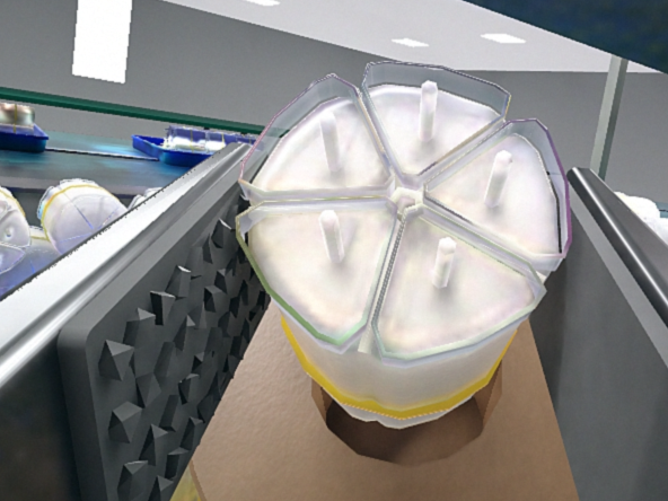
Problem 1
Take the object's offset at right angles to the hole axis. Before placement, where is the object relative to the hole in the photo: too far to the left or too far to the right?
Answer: It's too far to the left.

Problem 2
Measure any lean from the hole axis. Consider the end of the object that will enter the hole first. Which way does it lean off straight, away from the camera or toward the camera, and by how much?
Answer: Away from the camera, 12°

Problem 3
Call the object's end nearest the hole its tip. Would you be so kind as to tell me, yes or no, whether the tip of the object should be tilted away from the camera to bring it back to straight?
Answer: No
